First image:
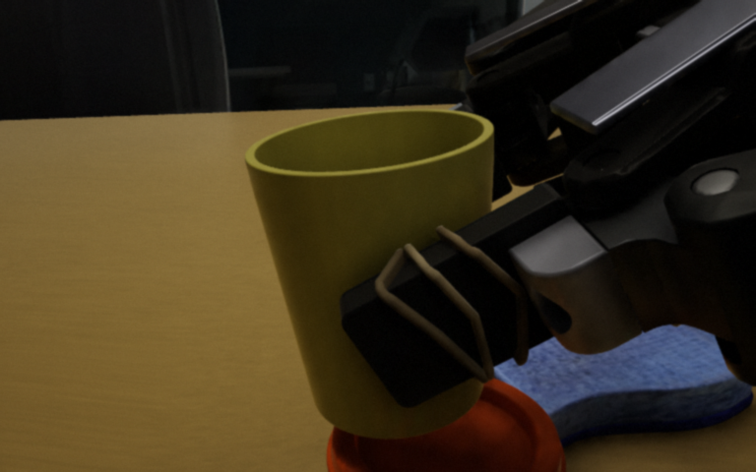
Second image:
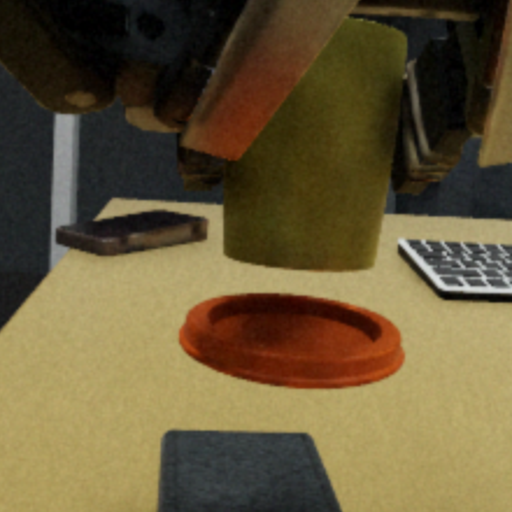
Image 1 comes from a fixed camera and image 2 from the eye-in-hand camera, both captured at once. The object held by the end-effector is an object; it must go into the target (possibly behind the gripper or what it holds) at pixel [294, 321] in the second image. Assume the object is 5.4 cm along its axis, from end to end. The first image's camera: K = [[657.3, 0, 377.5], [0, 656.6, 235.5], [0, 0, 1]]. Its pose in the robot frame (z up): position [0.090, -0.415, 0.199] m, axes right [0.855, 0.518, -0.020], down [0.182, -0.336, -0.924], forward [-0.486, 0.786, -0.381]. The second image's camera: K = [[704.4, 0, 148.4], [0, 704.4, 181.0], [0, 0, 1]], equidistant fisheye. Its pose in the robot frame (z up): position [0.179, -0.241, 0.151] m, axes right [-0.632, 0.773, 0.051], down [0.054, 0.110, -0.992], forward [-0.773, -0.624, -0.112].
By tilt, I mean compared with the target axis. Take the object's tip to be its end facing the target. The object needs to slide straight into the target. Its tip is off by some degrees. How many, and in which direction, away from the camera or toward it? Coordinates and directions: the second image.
5 degrees, toward the camera.

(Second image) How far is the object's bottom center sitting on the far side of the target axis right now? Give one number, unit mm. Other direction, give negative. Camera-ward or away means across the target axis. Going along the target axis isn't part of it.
10.0

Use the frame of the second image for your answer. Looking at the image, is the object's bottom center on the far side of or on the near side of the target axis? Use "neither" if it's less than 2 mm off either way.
Far side
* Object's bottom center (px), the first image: (398, 384)
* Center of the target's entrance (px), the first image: (444, 430)
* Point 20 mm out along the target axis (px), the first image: (446, 352)
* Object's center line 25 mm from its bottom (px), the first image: (385, 278)
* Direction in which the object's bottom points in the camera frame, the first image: [0.11, 0.92, 0.37]
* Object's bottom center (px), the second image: (299, 261)
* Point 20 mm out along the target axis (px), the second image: (303, 235)
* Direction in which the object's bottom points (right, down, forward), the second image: [-0.07, 1.00, 0.02]
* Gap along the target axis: 11.9 mm
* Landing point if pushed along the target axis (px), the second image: (294, 309)
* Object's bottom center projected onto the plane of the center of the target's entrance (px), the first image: (398, 429)
